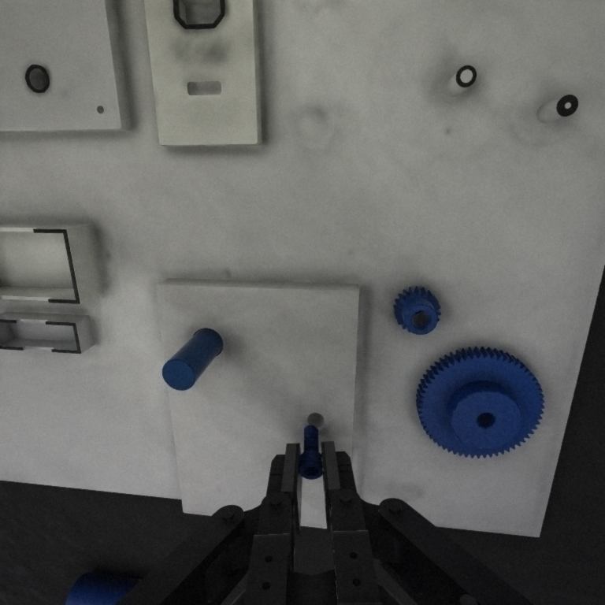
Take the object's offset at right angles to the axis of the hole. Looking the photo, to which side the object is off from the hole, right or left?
Left
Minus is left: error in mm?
-2 mm
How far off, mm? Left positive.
2 mm
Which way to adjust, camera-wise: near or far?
Near.
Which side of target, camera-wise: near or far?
Far.
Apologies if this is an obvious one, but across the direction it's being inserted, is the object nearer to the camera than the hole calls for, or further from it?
further
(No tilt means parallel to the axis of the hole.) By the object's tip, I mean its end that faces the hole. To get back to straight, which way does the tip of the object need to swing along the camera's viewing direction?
Away from the camera
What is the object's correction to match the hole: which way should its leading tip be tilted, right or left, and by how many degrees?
Right, 8 degrees
